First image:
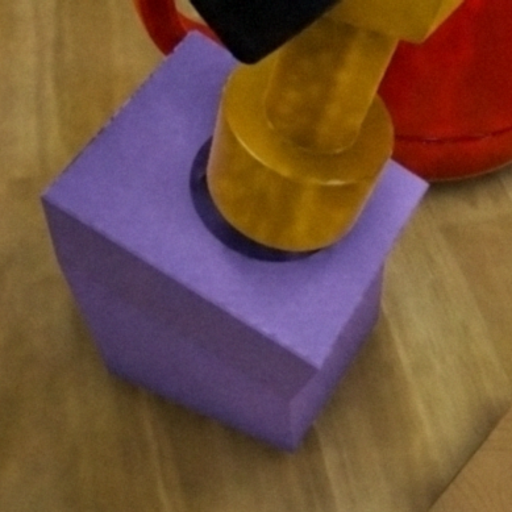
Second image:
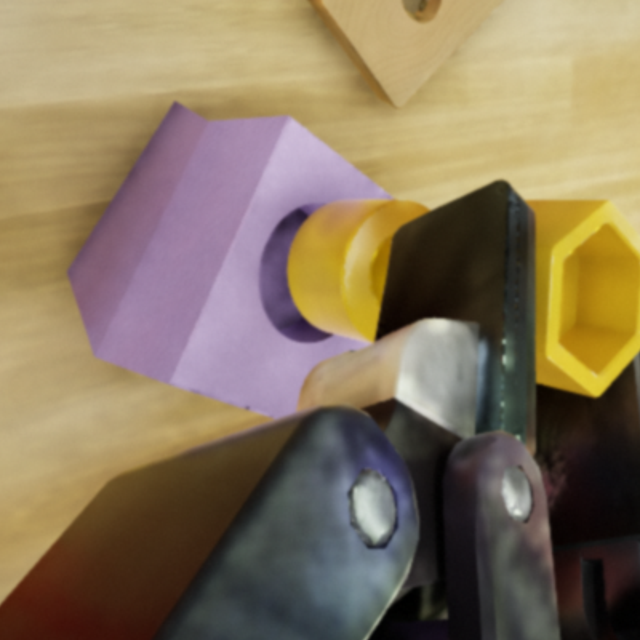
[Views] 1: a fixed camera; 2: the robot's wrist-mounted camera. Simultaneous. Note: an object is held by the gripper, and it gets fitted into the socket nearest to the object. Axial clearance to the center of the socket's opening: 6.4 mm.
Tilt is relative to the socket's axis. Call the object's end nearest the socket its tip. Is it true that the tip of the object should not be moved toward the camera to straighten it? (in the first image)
Yes
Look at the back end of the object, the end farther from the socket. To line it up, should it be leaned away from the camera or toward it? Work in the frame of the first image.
Toward it
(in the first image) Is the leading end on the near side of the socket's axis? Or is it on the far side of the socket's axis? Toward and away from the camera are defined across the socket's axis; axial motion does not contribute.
near side
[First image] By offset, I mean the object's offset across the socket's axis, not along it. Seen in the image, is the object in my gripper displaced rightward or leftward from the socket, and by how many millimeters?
Rightward, 2.4 mm
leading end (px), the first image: x=285, y=186
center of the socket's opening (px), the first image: x=271, y=189
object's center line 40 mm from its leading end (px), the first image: x=347, y=13
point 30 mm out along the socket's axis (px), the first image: x=302, y=99
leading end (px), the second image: x=346, y=266
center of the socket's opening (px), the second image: x=317, y=273
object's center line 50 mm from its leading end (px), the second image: x=520, y=290
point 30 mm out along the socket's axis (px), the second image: x=421, y=288
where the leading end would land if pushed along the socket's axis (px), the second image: x=326, y=264
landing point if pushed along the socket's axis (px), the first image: x=279, y=202
